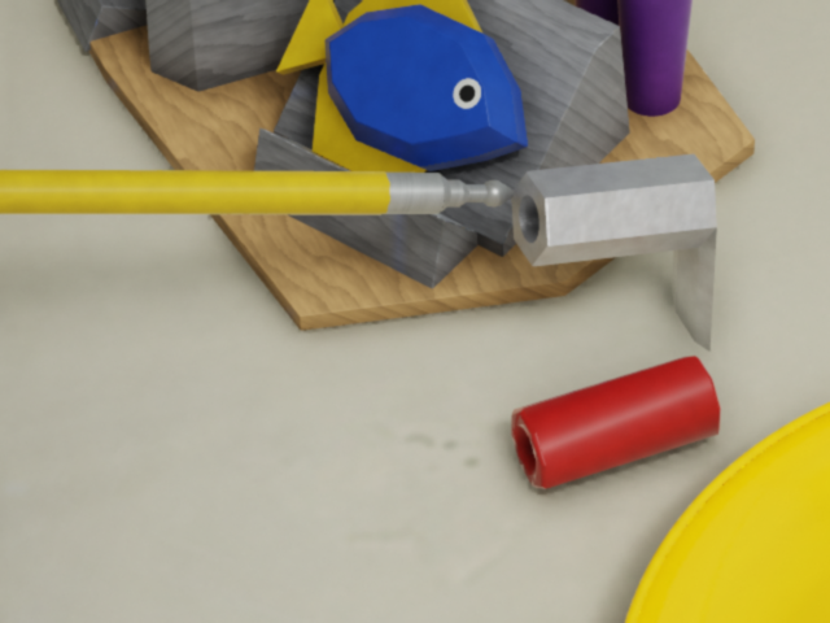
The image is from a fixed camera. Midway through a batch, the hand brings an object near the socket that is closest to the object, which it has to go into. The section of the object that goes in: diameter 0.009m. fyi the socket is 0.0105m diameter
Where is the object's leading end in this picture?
(512, 193)
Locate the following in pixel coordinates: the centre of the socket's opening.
(529, 219)
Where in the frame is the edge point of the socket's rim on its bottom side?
(531, 243)
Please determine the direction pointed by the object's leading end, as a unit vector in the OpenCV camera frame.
[0.94, -0.01, 0.35]
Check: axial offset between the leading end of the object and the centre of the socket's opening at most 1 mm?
Yes
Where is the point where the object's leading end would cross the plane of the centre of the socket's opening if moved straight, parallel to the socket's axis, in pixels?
(513, 193)
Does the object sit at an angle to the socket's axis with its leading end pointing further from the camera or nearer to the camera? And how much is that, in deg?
1° nearer
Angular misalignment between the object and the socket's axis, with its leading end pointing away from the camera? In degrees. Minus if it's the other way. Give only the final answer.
-1
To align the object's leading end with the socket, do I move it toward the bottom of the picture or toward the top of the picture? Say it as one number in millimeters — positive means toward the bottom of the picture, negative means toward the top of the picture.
6
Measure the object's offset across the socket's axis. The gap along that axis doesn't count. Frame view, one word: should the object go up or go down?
down
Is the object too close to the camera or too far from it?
Too far
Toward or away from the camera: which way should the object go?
Toward the camera
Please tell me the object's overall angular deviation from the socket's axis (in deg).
6
